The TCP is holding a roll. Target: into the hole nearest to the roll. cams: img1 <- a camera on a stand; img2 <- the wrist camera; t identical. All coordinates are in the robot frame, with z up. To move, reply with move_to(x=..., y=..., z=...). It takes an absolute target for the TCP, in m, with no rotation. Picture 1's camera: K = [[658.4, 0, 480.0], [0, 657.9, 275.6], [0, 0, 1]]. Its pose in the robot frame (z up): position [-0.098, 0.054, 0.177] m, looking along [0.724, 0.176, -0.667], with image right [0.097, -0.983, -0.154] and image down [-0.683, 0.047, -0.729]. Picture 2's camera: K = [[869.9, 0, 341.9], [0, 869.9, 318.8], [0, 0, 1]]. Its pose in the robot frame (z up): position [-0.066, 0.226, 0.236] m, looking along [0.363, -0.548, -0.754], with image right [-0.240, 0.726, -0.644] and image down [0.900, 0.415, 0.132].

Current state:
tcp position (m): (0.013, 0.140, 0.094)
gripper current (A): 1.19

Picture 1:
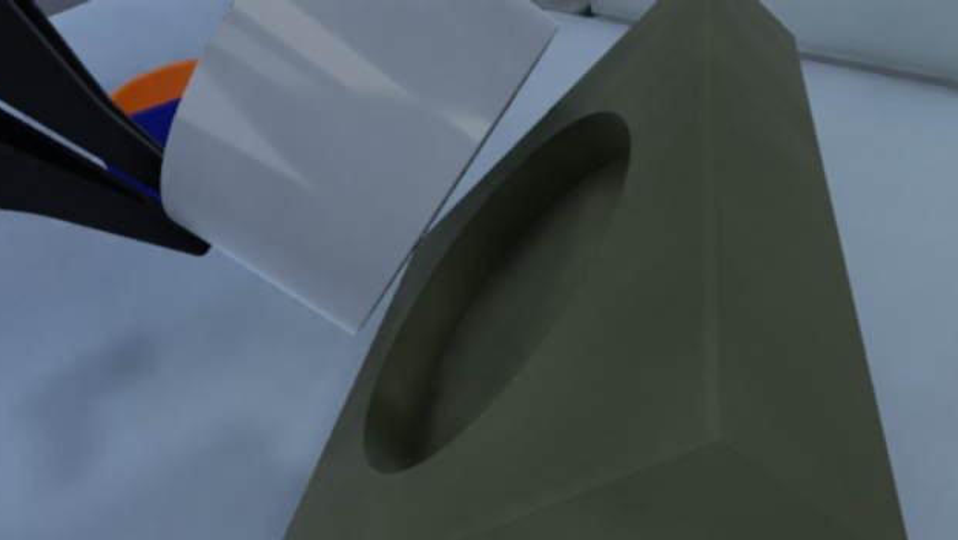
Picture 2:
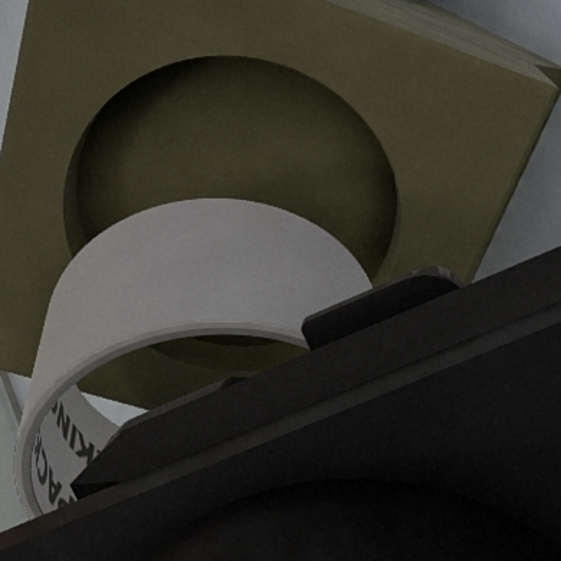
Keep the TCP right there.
move_to(x=0.013, y=0.140, z=0.094)
